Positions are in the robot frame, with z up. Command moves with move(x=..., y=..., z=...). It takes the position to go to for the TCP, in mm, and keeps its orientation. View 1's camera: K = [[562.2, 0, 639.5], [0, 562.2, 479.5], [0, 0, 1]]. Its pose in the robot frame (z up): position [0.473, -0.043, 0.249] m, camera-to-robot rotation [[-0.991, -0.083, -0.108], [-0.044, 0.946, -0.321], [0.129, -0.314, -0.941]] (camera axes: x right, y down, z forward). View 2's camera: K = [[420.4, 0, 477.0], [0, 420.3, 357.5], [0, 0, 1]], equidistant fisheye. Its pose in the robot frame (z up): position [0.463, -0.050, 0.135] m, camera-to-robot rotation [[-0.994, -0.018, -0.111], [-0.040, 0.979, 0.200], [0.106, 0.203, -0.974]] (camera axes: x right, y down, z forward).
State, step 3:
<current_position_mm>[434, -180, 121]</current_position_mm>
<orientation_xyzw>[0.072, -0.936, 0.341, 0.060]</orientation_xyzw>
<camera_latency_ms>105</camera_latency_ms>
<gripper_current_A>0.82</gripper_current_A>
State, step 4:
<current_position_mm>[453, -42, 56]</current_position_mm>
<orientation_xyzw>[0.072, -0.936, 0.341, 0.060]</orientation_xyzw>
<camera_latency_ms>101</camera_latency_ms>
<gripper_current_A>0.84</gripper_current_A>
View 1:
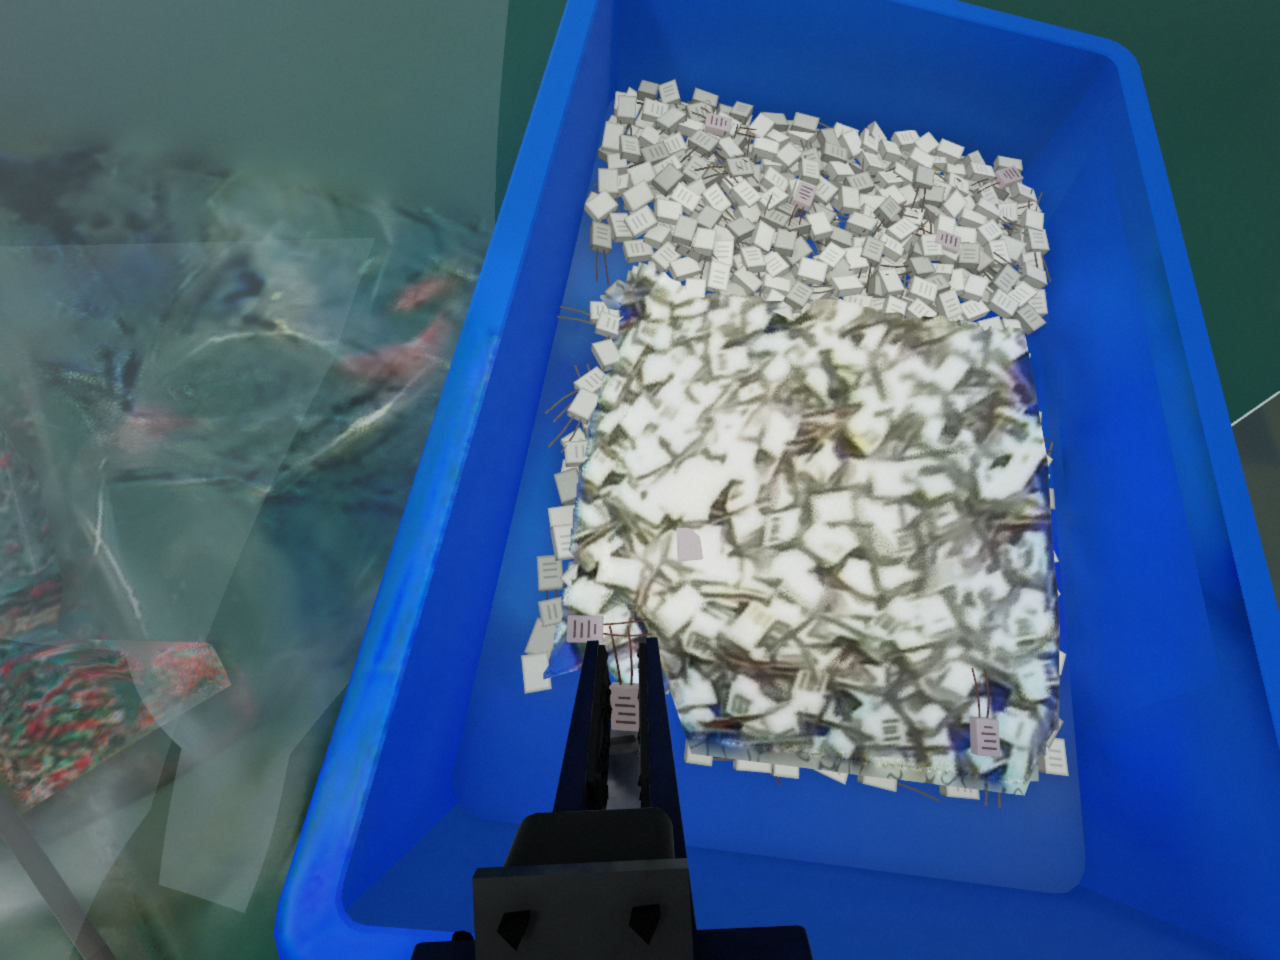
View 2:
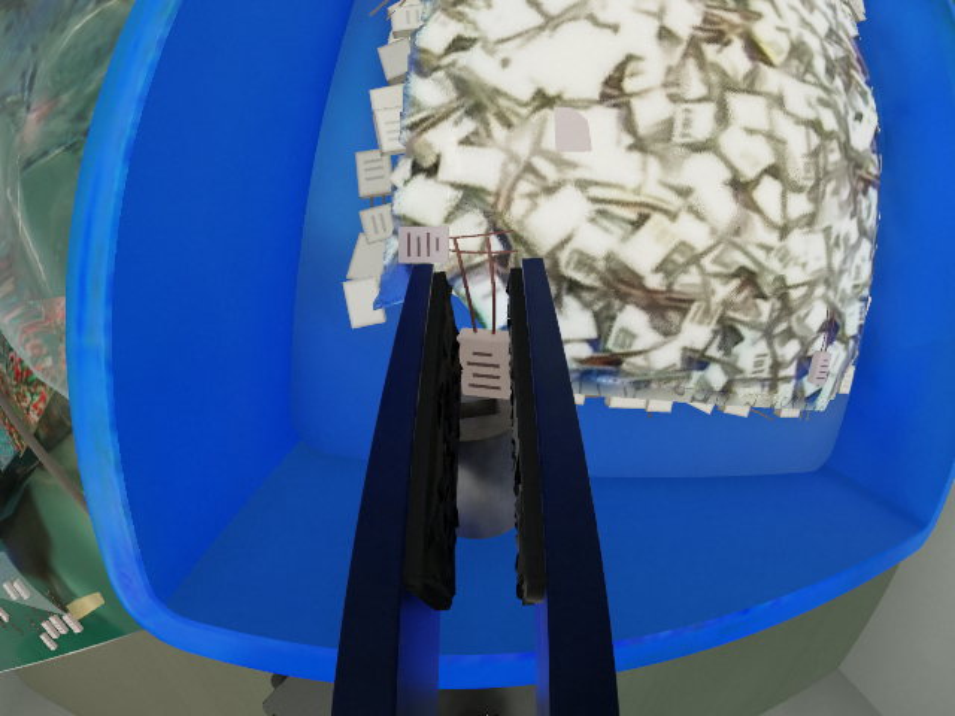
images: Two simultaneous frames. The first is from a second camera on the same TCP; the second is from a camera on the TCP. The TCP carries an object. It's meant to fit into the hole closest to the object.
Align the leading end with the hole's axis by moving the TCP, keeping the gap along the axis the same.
move(x=457, y=-41, z=57)

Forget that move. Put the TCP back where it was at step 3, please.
move(x=434, y=-180, z=121)
